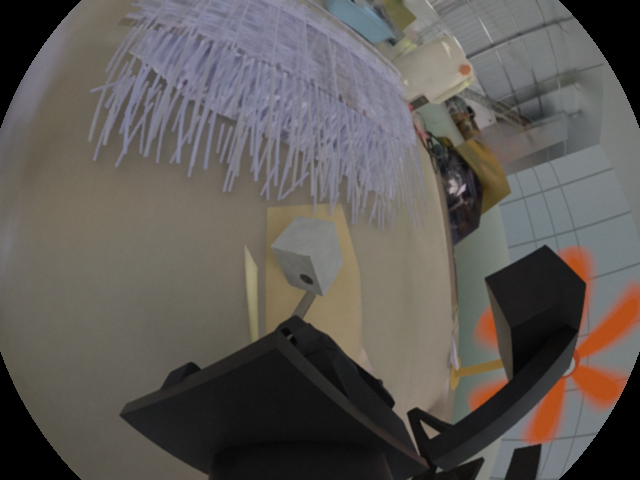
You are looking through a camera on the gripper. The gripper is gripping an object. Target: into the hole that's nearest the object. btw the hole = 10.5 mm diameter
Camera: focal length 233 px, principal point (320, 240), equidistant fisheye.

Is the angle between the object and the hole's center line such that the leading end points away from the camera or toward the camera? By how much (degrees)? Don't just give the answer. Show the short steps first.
If it were straight, the object would be seen about 66° from end-on
It's seen about 61° from end-on
Its tail end leans 66 - 61 = 5° toward the camera, so its leading end points away from the camera
=> Away, 5 deg
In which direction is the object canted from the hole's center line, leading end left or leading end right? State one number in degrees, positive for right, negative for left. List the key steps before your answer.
Leading end at (311, 293)
10 mm back along its center line: (304, 304)
If it were straight, that would be at (304, 304)
The difference has a component of 0.2 px right
At about 1.41 px/mm, that's 0.2 / 1.41 = 0.1 mm
Its tail end leans asin(0.1 / 10) = 1° that way, so its leading end points left
=> -1
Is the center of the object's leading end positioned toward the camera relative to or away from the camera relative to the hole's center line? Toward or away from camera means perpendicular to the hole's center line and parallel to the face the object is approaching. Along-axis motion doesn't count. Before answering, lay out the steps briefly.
Leading end at (311, 293), hole at (306, 279)
Gap along the axis ≈ 11.5 mm
Pushed straight in, it lands at (318, 282)
Its miss has a component of 4.4 px toward the camera
Scale that way ≈ 0.6 px/mm
Offset = 4.4 / 0.6 = 7.3 mm
=> Toward
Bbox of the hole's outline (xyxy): [300, 274, 312, 283]
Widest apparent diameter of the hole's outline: 13 px
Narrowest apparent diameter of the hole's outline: 6 px
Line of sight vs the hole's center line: 63 deg
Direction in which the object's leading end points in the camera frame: [0.43, -0.61, 0.66]
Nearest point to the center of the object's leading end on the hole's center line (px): (299, 290)
